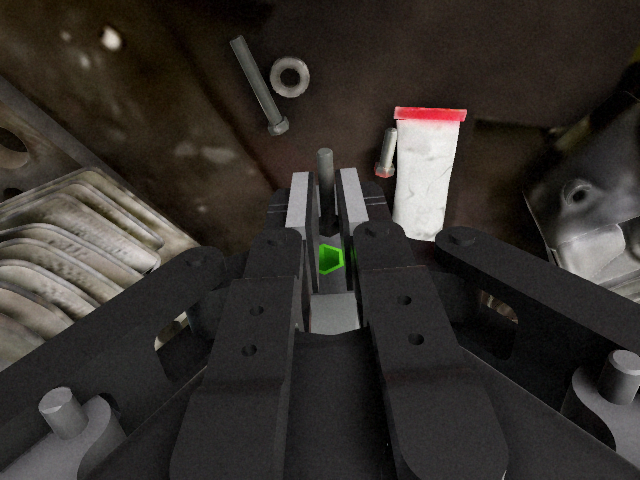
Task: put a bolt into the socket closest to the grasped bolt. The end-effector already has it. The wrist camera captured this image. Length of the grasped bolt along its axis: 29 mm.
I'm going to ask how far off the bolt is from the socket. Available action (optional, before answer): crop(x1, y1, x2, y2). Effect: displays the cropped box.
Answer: crop(220, 140, 410, 330)
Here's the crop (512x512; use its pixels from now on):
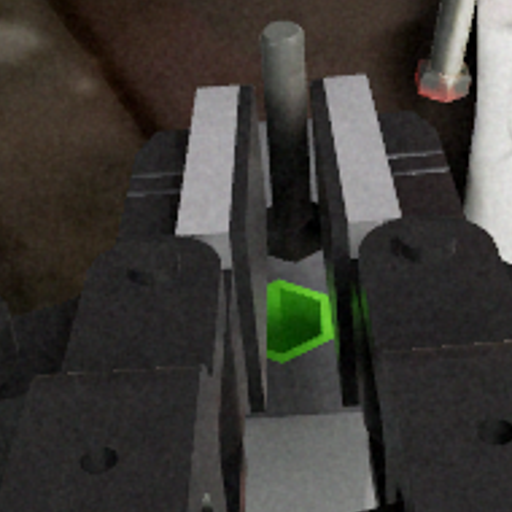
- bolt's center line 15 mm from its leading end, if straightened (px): (289, 150)
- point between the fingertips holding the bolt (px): (288, 179)
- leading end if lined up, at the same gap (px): (274, 225)
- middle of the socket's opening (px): (280, 319)
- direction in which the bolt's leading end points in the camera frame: [0.07, 0.79, 0.61]
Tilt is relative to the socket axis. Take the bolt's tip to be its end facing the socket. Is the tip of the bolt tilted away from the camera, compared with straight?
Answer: No
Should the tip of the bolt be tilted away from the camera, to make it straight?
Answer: Yes
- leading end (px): (294, 243)
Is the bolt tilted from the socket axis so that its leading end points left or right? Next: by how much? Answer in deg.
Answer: 1° right
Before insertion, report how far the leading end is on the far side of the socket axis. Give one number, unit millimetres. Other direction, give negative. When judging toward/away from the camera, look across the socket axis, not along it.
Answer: -3.9
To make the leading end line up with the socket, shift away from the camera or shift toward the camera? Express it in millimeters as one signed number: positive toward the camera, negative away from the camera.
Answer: -3.9
